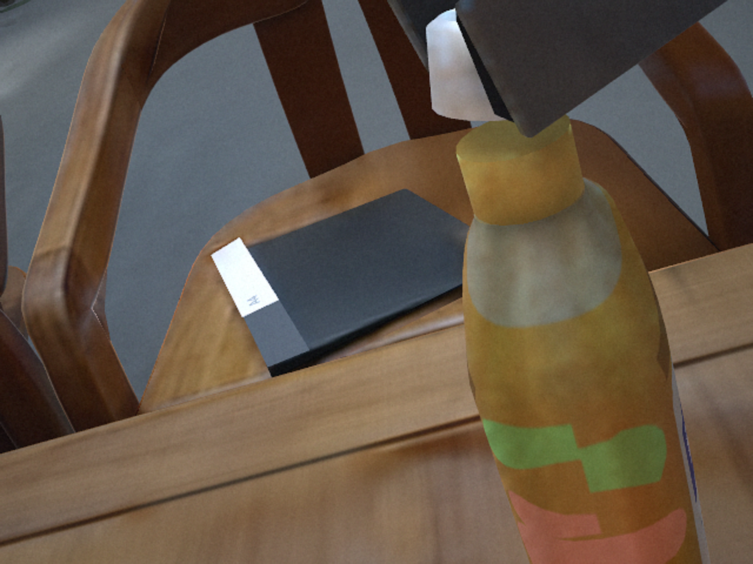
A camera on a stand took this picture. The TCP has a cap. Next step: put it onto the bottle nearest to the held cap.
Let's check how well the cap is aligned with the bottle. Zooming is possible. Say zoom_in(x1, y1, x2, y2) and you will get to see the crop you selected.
zoom_in(410, 20, 650, 260)
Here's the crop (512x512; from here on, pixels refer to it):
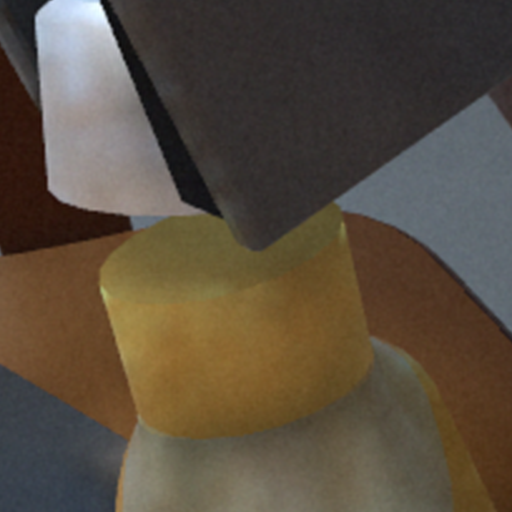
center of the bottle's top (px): (219, 245)
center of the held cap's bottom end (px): (200, 173)
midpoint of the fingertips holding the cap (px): (93, 78)
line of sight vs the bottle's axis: 68°
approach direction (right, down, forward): [0.31, 0.82, 0.48]
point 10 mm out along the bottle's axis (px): (195, 153)
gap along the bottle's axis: 5.9 mm
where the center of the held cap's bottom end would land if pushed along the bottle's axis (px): (214, 225)
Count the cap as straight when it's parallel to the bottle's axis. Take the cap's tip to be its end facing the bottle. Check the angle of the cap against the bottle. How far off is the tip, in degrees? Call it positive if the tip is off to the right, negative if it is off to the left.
-12°
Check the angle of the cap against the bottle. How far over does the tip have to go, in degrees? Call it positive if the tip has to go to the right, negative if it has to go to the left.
+12°
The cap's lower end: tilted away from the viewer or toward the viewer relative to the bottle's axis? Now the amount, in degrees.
toward, 5°
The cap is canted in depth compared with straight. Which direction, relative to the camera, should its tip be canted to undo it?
Away from the camera
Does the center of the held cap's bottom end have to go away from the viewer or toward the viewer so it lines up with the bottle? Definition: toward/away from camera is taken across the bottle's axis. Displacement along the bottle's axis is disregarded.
toward
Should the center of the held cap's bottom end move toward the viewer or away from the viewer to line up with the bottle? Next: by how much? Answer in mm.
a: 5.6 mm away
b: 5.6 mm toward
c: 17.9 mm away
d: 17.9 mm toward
b
